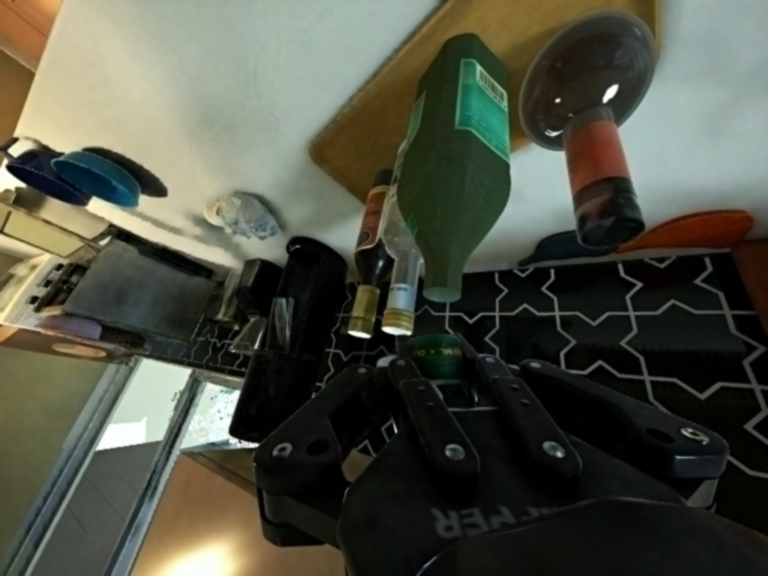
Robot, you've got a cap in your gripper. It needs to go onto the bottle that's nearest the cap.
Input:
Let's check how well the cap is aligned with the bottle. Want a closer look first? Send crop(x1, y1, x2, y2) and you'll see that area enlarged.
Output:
crop(350, 270, 510, 430)
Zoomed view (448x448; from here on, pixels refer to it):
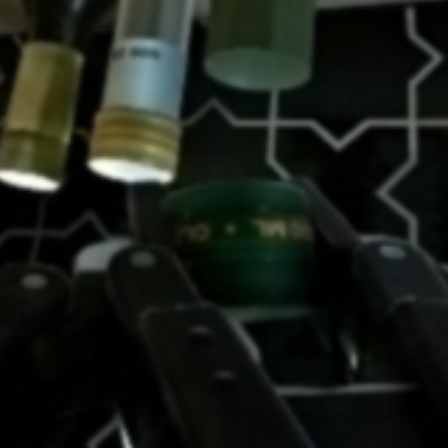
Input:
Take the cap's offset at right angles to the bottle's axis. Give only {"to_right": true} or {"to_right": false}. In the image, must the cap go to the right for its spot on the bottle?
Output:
{"to_right": true}
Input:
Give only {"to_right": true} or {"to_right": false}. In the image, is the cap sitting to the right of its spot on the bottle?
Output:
{"to_right": false}
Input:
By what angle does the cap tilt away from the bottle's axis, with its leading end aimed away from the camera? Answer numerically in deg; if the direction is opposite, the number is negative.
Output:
0
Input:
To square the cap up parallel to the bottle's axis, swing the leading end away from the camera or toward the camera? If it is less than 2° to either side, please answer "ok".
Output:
ok
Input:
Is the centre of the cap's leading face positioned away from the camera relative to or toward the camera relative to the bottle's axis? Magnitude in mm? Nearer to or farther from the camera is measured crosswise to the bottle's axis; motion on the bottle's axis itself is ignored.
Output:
Toward, 9.4 mm
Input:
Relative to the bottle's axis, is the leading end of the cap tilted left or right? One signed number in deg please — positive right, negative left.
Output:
-11
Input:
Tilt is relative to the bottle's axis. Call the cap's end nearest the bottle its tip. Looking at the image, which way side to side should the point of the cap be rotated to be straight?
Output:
Right
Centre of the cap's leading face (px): [231, 198]
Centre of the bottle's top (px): [256, 70]
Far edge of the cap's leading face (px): [230, 214]
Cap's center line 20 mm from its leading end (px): [242, 298]
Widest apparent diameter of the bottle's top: 108 px
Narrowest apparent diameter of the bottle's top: 41 px
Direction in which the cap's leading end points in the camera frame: [-0.02, -0.90, 0.43]
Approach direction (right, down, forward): [0.17, -0.91, 0.39]
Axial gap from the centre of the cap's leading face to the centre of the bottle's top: 33.7 mm
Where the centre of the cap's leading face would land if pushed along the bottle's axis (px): [245, 53]
